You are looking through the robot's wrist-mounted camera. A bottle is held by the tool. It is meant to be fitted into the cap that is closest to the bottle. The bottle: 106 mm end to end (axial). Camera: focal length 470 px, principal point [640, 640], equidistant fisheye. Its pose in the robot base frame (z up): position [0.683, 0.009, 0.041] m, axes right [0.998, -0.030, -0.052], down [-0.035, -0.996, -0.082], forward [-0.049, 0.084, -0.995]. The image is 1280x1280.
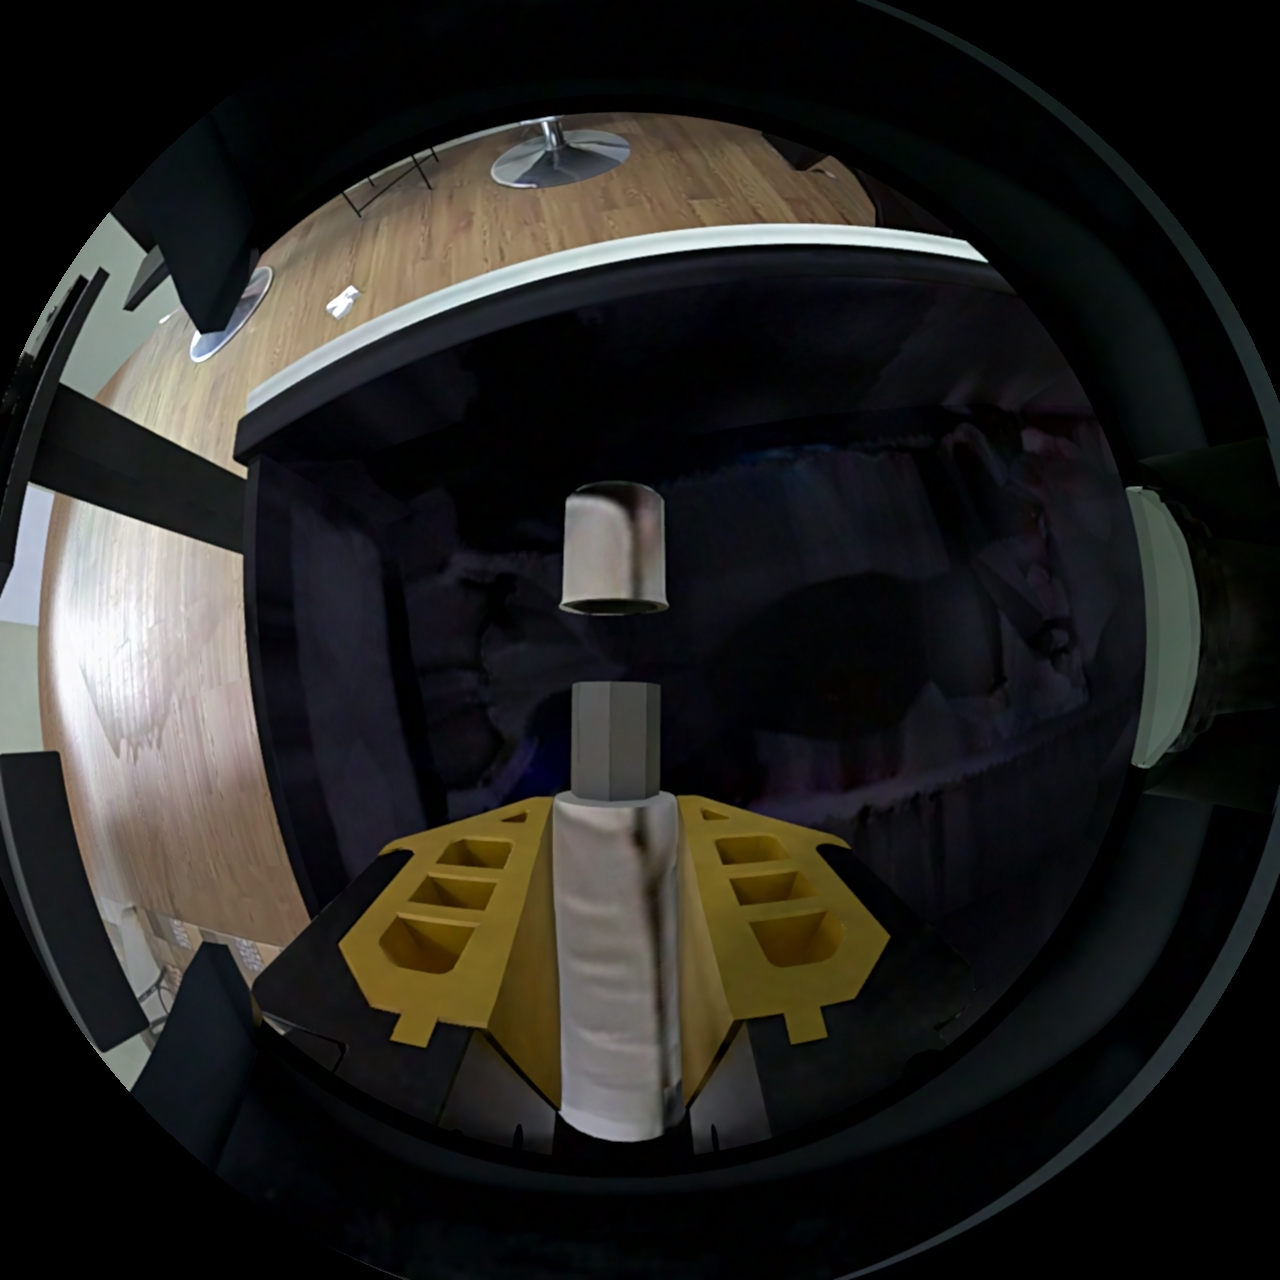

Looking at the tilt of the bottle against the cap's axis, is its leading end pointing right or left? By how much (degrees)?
0 degrees
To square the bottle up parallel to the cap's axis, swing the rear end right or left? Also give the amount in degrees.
0 degrees
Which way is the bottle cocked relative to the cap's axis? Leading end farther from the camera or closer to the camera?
Farther
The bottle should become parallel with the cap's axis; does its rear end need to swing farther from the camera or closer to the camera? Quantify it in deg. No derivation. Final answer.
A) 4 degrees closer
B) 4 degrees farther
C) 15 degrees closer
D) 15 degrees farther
B
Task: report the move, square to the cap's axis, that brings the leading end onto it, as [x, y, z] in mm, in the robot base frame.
[-1.1, 0.0, -7.0]
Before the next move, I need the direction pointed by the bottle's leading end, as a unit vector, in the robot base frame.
[0.03, 1.00, -0.08]
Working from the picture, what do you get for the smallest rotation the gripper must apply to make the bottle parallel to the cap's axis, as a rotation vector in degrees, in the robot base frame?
[5, 0, 0]
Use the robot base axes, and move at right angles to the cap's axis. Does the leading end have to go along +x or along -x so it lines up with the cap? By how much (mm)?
1.1 mm -x
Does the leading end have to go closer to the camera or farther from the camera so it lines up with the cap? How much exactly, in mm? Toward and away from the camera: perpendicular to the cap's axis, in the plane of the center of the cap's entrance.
7.1 mm farther
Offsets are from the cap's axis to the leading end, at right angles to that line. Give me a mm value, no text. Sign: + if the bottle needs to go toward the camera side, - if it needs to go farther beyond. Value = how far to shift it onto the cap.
-7.1
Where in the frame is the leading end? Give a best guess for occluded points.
[616, 684]
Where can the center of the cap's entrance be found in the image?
[614, 607]
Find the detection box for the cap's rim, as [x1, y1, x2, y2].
[570, 600, 657, 613]
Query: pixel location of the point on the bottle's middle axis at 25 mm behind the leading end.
[616, 809]
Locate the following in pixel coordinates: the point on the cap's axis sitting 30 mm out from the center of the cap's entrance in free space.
[614, 747]
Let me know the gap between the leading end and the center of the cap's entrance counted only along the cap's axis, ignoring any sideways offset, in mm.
16.3
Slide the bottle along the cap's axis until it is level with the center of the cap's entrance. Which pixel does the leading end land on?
[615, 602]
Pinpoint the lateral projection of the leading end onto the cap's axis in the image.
[614, 683]
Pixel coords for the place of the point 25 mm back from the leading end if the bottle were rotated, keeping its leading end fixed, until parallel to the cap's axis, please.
[617, 807]
